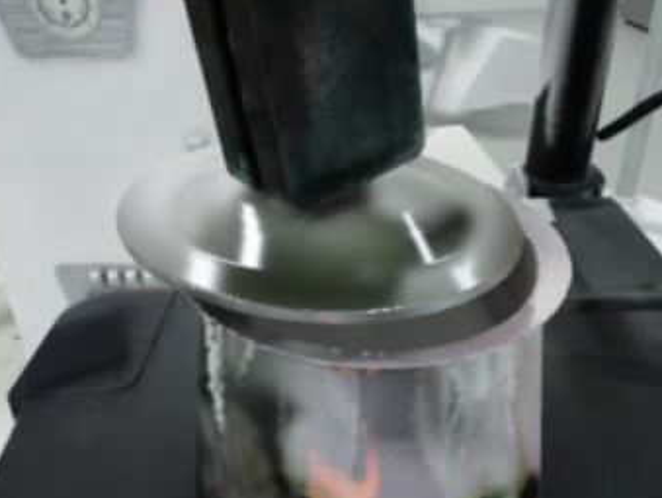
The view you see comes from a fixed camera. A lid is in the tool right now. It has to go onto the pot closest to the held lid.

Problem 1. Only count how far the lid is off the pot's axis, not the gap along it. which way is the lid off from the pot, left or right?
left
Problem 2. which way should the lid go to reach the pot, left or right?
right
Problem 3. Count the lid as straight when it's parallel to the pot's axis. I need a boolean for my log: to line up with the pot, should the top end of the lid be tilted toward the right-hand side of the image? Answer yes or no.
no
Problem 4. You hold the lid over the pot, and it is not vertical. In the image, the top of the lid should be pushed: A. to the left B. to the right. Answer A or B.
A
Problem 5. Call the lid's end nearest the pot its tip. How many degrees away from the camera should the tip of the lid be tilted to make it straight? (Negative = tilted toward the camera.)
3°
